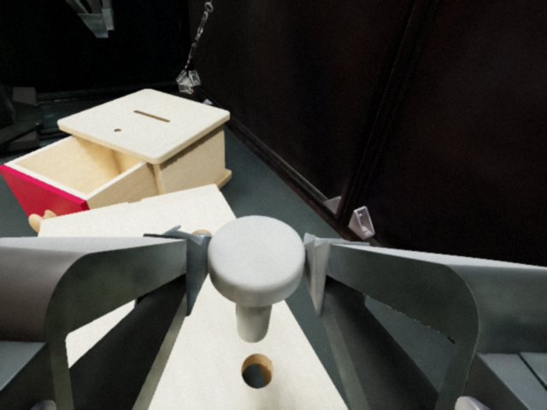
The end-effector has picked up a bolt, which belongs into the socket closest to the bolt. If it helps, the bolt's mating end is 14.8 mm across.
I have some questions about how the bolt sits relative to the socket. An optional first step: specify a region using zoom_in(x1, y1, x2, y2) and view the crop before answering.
zoom_in(150, 200, 360, 410)
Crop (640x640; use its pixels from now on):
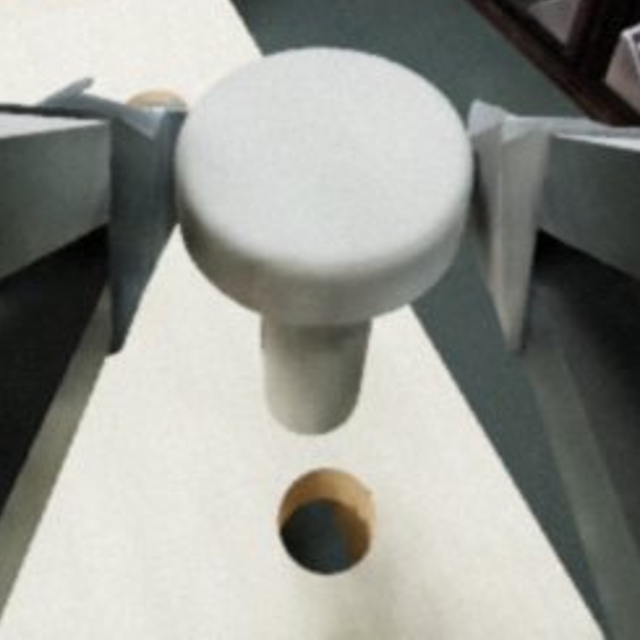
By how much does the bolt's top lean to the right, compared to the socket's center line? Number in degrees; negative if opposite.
-1
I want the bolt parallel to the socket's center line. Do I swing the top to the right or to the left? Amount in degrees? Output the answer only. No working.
Right, 1 degree
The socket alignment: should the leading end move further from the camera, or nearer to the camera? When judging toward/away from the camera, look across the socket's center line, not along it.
Nearer
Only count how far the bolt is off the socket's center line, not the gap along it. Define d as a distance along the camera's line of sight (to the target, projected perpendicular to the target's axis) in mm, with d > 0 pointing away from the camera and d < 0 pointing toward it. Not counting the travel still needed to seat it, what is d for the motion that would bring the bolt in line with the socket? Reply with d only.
-10
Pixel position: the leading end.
(312, 389)
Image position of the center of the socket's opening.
(327, 519)
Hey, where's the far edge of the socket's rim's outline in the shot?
(332, 467)
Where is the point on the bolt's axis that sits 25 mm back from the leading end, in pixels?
(317, 294)
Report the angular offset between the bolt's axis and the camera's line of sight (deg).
28 degrees
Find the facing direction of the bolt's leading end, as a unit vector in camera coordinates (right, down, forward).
[-0.08, 0.77, 0.63]
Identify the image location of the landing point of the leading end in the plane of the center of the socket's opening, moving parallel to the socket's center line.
(306, 451)
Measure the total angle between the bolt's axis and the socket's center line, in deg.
1 degree
